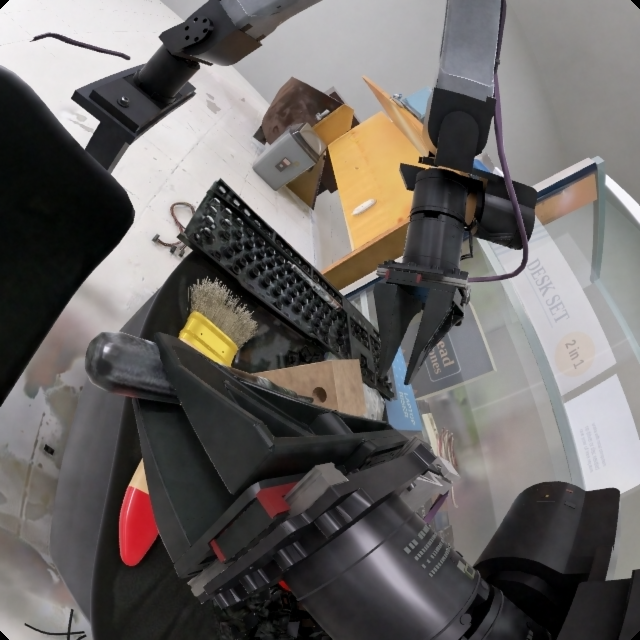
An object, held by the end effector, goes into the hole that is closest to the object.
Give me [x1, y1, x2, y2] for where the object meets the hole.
[260, 360, 360, 460]
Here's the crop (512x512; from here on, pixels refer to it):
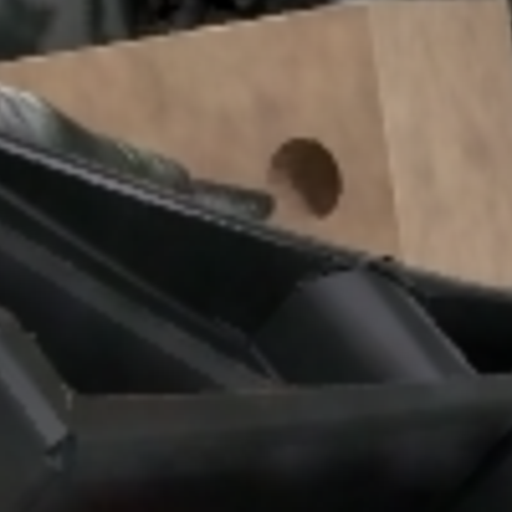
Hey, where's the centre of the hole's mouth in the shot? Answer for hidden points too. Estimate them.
[304, 181]
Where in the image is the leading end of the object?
[262, 206]
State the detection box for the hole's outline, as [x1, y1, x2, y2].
[267, 138, 341, 223]
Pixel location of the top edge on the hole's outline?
[295, 138]
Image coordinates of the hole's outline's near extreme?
[341, 173]
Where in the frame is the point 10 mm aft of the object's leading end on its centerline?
[221, 200]
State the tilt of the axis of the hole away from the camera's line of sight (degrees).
32.9 degrees
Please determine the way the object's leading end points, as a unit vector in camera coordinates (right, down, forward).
[0.52, 0.29, 0.80]
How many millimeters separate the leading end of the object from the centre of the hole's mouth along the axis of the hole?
12.0 mm
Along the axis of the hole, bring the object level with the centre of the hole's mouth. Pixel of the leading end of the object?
[307, 196]
